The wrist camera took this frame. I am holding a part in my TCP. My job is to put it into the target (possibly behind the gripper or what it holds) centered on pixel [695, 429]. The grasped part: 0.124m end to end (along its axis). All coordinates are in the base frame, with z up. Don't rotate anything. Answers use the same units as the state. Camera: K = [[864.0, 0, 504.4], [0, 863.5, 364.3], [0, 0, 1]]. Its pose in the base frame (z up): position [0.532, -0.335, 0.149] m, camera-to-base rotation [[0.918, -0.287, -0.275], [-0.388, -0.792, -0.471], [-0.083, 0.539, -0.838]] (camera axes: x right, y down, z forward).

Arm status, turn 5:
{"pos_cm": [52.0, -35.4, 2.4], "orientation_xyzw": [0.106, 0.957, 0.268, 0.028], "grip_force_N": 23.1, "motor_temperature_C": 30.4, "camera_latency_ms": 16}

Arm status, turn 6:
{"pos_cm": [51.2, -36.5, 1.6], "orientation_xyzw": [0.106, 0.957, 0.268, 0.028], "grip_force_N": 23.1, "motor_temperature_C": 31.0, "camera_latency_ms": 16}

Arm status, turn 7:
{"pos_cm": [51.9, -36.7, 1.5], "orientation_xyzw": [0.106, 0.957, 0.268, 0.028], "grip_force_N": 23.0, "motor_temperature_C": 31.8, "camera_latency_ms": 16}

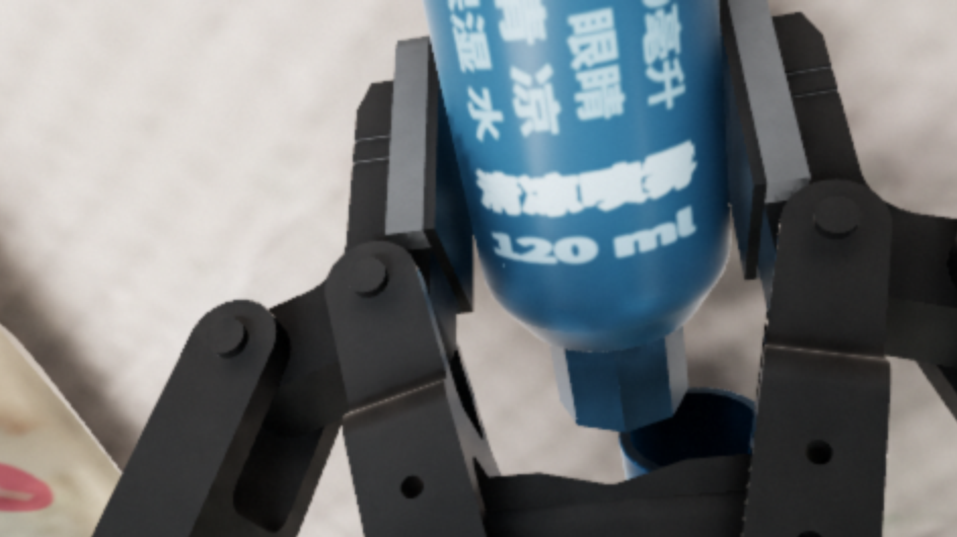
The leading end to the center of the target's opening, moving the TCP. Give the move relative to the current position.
[0.9, -1.4, -0.3]

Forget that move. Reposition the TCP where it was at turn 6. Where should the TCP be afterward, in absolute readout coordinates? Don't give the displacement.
[51.2, -36.5, 1.6]

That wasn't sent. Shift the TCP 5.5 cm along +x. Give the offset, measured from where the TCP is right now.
[5.5, 0.0, 0.0]
